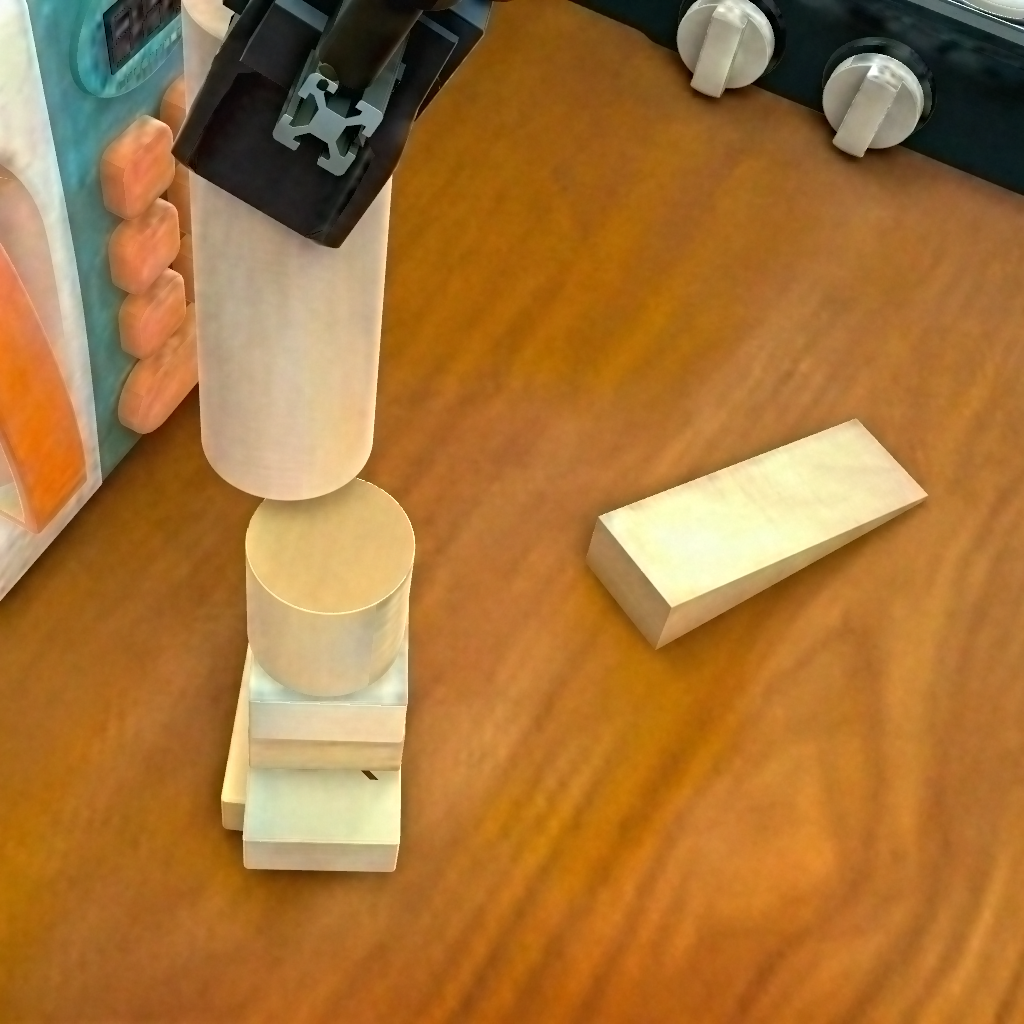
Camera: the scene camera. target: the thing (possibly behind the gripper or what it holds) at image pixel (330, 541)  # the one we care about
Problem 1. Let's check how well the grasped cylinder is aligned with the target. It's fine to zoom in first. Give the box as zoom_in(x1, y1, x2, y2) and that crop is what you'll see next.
zoom_in(0, 200, 600, 800)
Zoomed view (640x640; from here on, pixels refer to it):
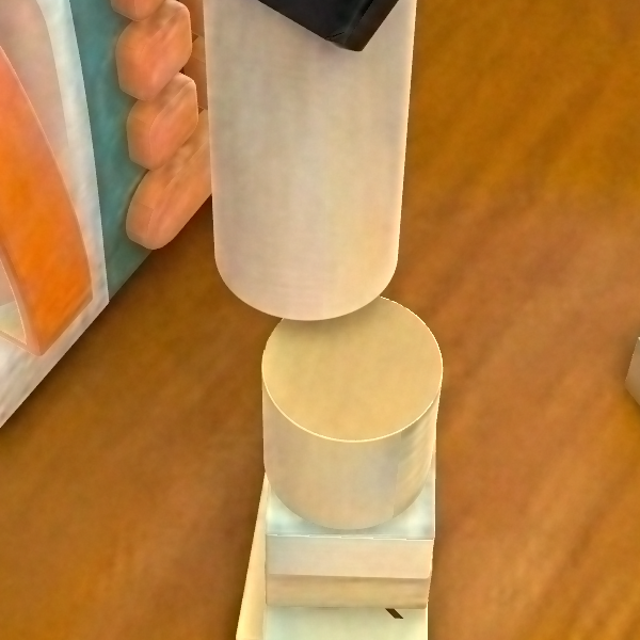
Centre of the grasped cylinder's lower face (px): (306, 253)
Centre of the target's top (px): (352, 364)
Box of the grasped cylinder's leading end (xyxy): [215, 188, 396, 322]
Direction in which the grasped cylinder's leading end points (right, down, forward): [-0.12, 0.64, 0.76]
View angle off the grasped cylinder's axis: 42.5 deg

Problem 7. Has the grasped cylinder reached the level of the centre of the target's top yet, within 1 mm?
No
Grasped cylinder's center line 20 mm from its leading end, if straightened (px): (308, 174)
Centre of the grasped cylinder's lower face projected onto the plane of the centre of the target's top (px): (306, 282)

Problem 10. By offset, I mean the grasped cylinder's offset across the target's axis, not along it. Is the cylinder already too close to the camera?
No

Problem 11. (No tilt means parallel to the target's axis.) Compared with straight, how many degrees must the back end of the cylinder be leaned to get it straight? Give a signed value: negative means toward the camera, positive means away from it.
-4.9°

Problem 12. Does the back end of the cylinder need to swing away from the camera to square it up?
No
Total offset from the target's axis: 18 mm
